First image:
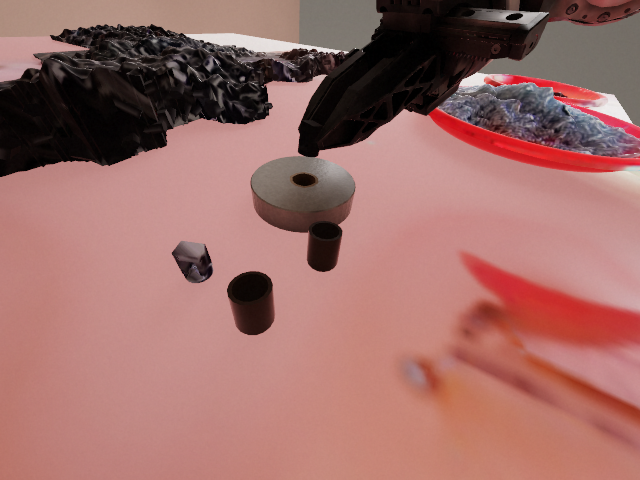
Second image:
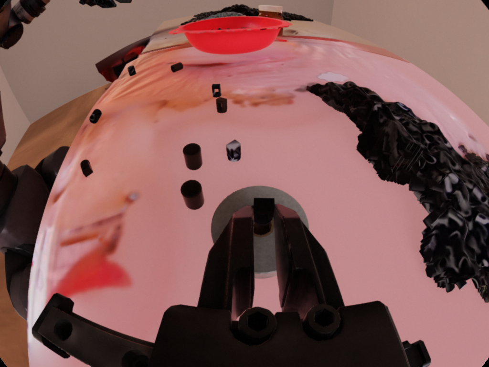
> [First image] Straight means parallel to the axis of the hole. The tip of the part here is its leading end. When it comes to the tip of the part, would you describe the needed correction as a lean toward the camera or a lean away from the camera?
Away

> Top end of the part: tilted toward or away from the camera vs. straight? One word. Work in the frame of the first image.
away

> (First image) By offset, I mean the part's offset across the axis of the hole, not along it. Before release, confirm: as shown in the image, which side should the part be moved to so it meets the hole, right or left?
Left

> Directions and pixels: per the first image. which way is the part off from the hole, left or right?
right

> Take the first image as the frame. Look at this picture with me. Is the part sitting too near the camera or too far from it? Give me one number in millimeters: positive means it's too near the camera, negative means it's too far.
-1.5 mm

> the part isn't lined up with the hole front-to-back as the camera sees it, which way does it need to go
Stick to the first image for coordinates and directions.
forward, toward the camera

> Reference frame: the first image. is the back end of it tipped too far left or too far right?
right

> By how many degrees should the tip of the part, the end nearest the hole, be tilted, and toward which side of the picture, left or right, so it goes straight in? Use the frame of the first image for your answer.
6° to the right
